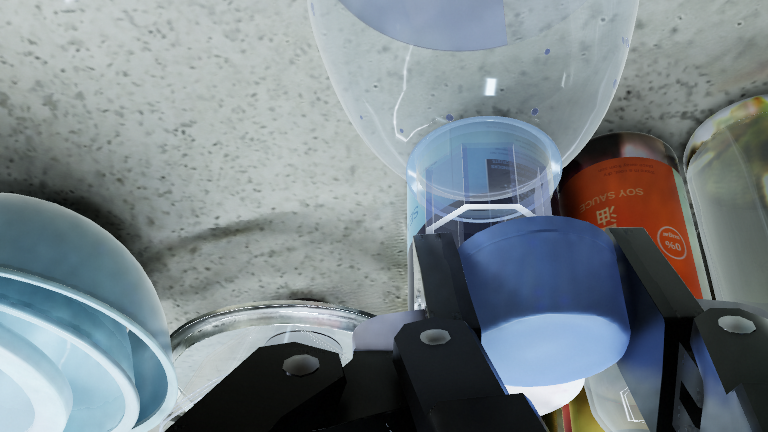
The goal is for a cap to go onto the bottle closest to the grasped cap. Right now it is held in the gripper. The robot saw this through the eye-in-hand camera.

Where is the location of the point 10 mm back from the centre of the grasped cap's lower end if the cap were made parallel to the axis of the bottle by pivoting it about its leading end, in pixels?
[536, 308]
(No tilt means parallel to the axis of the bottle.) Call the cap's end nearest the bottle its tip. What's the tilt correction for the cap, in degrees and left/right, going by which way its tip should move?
2.3° right
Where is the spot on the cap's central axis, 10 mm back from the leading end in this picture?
[538, 309]
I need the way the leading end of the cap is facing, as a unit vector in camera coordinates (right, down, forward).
[-0.03, -0.82, 0.58]
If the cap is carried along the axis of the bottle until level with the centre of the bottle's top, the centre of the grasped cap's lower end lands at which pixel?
[529, 246]
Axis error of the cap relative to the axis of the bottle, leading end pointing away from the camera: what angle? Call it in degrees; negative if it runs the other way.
-3.9
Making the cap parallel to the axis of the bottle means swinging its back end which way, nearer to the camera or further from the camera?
Nearer
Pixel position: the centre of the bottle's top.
[488, 243]
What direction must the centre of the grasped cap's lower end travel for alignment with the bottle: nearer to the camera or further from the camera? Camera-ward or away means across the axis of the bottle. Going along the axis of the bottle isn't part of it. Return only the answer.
Nearer
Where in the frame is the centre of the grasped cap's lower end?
[531, 262]
